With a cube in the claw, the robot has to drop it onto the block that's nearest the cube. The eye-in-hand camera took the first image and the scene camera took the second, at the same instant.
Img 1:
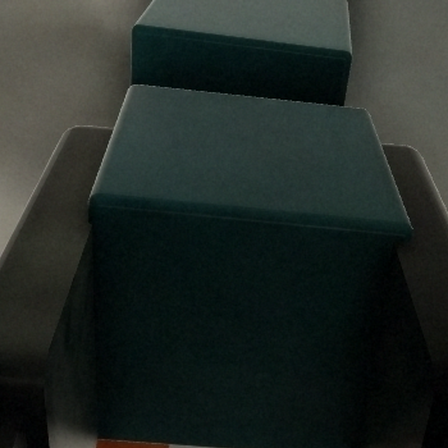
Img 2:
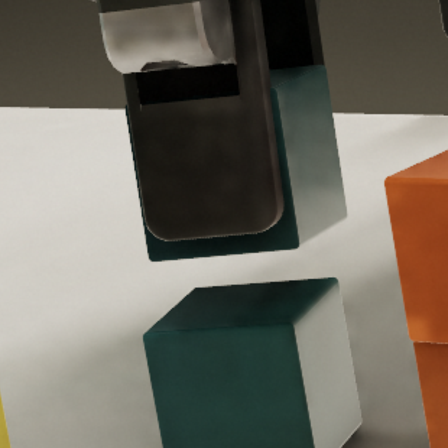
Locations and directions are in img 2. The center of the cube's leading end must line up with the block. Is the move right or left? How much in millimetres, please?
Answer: 3.2 mm left

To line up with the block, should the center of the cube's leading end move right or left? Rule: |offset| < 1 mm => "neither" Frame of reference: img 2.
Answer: Left

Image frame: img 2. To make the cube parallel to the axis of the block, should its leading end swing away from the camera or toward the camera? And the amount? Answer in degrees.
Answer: 5 deg away

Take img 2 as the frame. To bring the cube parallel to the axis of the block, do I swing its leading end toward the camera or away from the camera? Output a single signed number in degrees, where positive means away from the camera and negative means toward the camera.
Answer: 5

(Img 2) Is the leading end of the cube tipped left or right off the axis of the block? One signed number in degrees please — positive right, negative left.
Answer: -1

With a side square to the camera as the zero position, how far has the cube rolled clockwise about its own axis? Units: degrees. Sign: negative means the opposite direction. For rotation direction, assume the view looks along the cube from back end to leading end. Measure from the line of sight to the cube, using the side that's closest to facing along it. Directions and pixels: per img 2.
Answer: 21

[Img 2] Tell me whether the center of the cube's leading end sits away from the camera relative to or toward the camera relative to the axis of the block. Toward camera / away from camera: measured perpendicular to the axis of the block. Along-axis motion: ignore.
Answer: Away

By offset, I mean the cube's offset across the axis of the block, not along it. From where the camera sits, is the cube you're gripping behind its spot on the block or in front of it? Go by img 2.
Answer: Behind
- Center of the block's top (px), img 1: [231, 141]
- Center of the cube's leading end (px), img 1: [238, 201]
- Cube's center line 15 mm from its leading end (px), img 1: [237, 275]
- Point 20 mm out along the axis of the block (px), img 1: [211, 224]
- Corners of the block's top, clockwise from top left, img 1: [129, 24], [355, 52], [321, 244], [124, 219]
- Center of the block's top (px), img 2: [240, 304]
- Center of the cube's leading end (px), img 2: [249, 241]
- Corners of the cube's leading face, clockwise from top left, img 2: [147, 263], [203, 232], [349, 219], [299, 250]
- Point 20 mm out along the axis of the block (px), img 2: [220, 184]
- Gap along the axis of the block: 9.8 mm
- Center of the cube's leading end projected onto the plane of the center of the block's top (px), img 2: [260, 299]
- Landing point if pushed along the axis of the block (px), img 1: [245, 163]
